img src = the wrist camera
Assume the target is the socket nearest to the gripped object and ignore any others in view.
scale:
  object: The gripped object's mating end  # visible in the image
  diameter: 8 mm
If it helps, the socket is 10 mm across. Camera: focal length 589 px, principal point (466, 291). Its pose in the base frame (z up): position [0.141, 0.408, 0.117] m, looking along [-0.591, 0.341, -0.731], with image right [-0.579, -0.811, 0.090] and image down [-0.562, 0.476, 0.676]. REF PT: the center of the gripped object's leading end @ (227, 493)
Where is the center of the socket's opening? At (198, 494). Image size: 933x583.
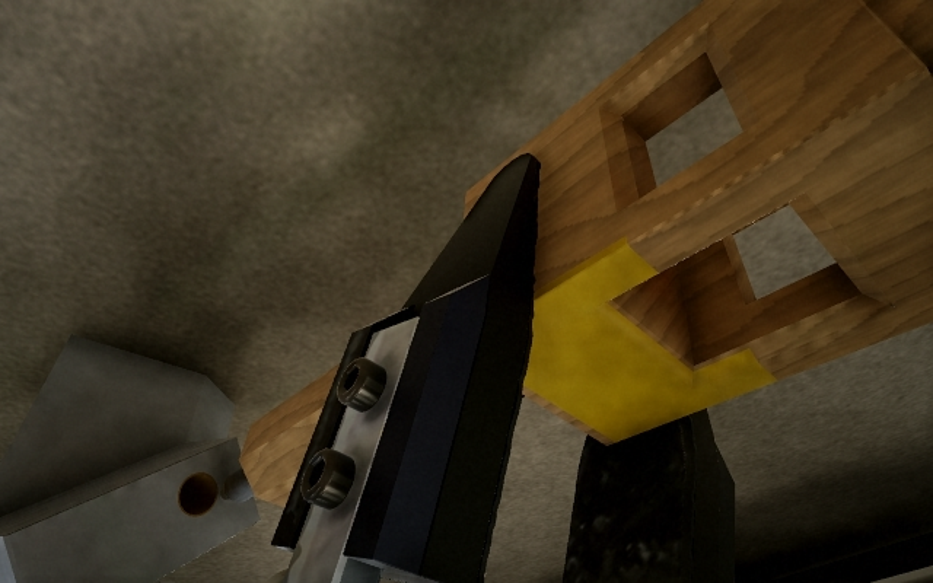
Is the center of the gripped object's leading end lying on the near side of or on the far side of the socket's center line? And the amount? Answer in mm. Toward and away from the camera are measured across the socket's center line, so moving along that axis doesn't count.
7.0 mm to the far side
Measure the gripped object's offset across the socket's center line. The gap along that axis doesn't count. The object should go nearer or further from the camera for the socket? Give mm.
Nearer, 7.0 mm.
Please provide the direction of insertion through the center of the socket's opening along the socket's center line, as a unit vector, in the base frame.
[0.00, 0.94, -0.35]
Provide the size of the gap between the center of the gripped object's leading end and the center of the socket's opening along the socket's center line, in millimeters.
2.4
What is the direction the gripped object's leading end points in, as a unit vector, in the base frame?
[-0.19, 0.97, -0.16]
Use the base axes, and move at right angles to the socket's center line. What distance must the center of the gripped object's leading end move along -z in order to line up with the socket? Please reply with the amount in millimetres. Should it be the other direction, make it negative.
-2.5
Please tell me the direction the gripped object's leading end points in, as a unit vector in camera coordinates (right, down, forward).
[-0.69, 0.46, 0.56]
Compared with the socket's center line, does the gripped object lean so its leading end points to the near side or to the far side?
Far side
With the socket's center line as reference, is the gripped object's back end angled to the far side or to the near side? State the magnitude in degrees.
7° to the near side
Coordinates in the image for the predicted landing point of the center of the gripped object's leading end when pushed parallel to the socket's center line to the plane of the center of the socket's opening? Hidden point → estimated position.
(222, 493)
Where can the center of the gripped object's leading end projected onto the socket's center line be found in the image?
(203, 494)
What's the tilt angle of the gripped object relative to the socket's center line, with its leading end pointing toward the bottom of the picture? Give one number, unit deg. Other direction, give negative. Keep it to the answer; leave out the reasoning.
14
